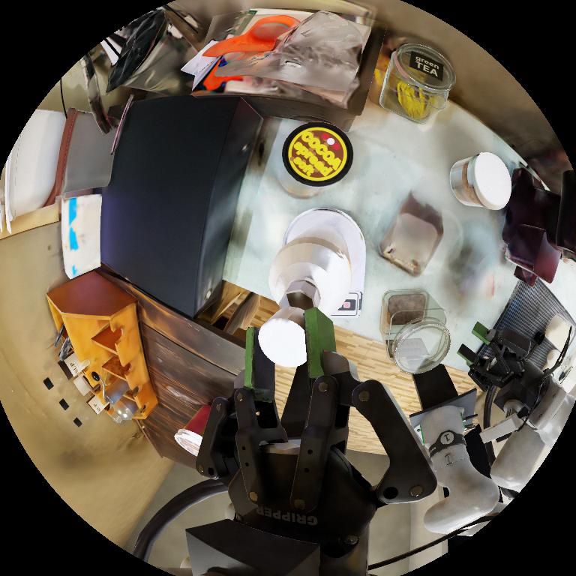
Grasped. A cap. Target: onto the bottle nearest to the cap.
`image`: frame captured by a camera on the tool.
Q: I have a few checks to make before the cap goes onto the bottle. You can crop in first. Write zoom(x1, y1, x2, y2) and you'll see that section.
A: zoom(240, 280, 350, 390)
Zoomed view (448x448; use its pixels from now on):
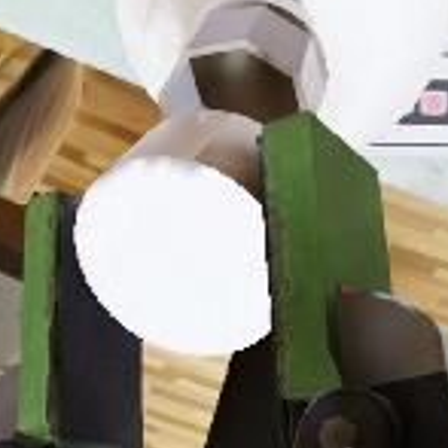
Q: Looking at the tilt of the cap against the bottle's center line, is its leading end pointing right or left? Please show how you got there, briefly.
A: Leading end at (220, 205)
20 mm back along its center line: (173, 267)
If it were straight, that would be at (192, 280)
The difference has a component of 22.6 px left
At about 7.08 px/mm, that's 22.6 / 7.08 = 3.2 mm
Its back end leans asin(3.2 / 20) = 9° that way, so its leading end points right
=> right
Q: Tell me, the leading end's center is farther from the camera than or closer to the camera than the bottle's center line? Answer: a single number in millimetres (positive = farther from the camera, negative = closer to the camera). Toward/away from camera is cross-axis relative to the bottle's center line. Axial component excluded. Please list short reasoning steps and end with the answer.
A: Leading end at (220, 205), bottle at (234, 113)
Gap along the axis ≈ 15.2 mm
Pushed straight on, it lands at (237, 159)
Its miss has a component of 41.5 px farther from the camera
Scale that way ≈ 4.98 px/mm
Offset = 41.5 / 4.98 = 8.3 mm
=> 8.3
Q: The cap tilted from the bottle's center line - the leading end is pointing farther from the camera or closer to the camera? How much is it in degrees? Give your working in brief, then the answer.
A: Leading end at (220, 205)
20 mm back along its center line: (173, 267)
If it were straight, that would be at (192, 280)
The difference has a component of 4.3 px closer to the camera
At about 5.37 px/mm, that's 4.3 / 5.37 = 0.8 mm
Its back end leans asin(0.8 / 20) = 2° that way, so its leading end points farther from the camera
=> 2° farther
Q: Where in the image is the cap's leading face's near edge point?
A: (255, 120)
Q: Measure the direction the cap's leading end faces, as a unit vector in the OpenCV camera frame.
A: [0.36, -0.27, 0.89]
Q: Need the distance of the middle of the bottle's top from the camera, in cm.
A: 14.8 cm
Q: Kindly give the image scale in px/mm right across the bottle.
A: 5.8
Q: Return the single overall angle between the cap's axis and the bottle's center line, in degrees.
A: 9
